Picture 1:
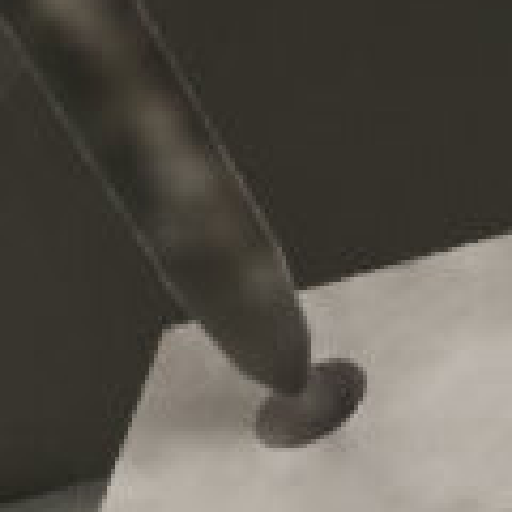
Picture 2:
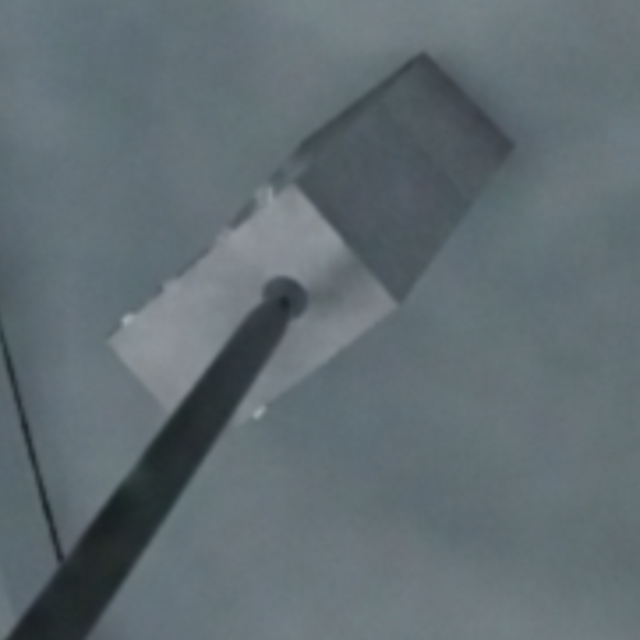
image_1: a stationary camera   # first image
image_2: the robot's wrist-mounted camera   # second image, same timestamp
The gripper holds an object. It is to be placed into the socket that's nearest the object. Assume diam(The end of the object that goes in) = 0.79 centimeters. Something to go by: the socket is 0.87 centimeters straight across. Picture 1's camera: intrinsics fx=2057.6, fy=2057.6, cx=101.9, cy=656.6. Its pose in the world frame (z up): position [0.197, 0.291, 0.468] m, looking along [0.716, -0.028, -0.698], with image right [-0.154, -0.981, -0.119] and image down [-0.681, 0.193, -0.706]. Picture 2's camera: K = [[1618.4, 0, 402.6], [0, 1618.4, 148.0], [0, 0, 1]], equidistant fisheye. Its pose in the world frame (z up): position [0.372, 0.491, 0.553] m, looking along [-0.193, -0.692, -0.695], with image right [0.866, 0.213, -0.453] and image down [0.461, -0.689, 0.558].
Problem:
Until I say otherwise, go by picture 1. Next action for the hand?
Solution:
Swing the object's tail end 3° toward the viewer, pivoting on its leading end. Then guide it straight in.
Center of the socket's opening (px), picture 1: (309, 404)
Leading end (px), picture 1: (298, 390)
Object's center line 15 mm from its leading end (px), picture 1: (197, 222)
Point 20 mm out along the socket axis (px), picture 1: (171, 188)
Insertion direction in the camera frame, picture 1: [0.51, 0.63, 0.59]
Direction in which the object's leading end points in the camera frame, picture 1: [0.50, 0.67, 0.55]
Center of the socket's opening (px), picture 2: (284, 298)
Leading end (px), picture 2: (283, 300)
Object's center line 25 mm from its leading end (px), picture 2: (240, 361)
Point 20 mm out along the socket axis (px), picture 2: (245, 341)
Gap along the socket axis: 1.4 mm
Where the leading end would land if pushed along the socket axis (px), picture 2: (285, 297)
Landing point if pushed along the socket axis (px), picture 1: (307, 404)

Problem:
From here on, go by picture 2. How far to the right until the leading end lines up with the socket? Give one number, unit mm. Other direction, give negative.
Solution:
-0.1
